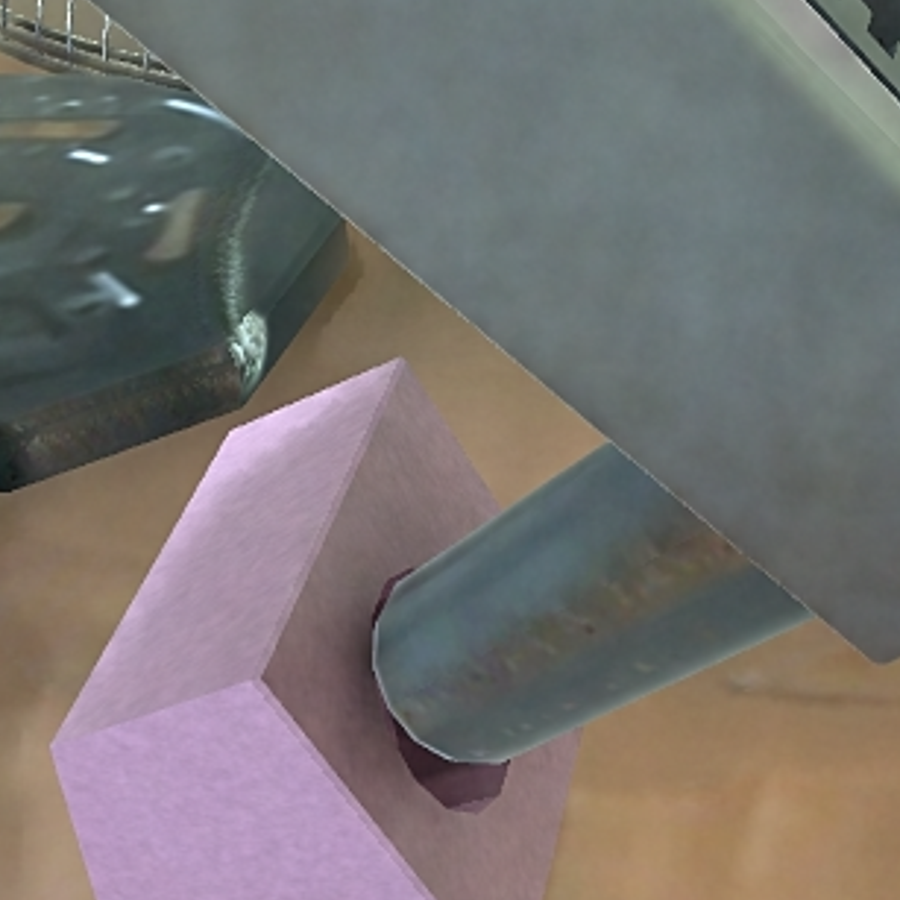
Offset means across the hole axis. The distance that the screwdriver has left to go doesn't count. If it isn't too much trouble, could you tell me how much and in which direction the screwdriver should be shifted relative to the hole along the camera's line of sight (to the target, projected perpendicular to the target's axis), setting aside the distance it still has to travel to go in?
4.2 mm away from the camera

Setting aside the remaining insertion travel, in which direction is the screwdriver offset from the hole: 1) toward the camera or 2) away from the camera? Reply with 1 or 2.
1

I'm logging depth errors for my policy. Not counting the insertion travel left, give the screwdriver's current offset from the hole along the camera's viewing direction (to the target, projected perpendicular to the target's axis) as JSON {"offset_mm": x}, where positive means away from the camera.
{"offset_mm": -4.2}

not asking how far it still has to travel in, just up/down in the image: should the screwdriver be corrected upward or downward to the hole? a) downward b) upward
a

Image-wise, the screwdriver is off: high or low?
High

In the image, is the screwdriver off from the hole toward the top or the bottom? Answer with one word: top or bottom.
top

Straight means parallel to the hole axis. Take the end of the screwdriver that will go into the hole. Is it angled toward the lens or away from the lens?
Away from the lens

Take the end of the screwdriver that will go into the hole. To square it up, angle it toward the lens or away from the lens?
Toward the lens

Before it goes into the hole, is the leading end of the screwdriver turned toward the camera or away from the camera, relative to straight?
away

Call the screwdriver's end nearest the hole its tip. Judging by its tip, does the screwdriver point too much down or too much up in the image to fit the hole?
down

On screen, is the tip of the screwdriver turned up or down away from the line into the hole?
down
